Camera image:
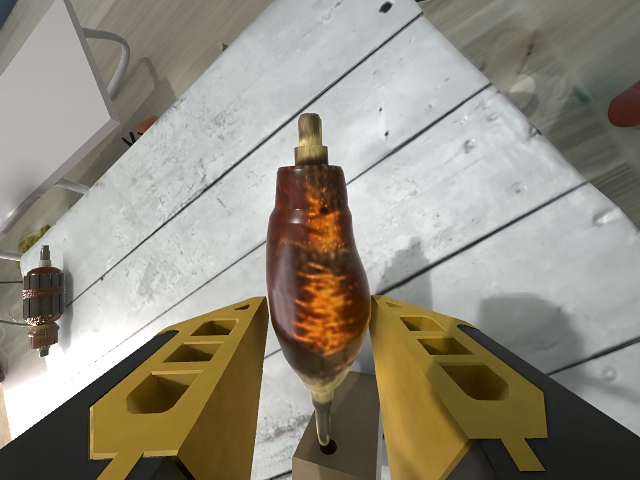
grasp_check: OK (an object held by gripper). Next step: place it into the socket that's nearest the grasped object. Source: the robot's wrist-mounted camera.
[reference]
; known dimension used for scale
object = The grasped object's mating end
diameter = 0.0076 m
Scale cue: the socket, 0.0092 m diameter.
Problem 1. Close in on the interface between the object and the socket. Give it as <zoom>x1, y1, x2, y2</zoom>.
<zoom>260, 380, 360, 480</zoom>
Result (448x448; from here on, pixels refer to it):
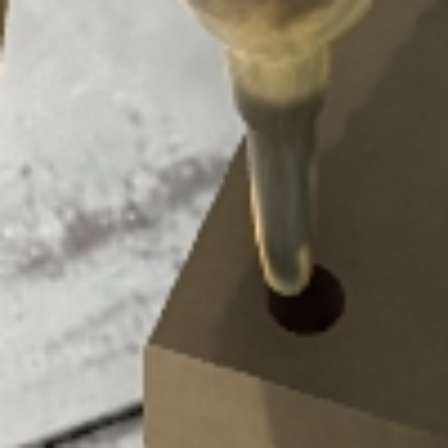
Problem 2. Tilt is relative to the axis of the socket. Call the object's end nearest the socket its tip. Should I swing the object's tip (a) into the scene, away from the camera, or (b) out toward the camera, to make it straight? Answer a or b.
b
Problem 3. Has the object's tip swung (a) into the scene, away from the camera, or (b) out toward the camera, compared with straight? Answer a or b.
a
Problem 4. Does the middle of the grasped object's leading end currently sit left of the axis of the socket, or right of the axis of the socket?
Left
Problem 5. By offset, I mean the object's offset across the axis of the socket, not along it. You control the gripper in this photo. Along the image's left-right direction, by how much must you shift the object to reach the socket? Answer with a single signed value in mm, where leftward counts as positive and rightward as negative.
-2.0 mm
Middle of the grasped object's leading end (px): [288, 270]
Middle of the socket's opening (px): [305, 297]
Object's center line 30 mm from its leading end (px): [276, 77]
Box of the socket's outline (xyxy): [267, 263, 344, 335]
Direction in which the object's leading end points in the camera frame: [0.05, 0.96, 0.28]
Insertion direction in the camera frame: [0.01, 1.00, -0.06]
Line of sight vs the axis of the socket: 49 degrees
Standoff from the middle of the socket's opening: 3.3 mm
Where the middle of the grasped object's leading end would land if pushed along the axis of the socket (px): [288, 300]
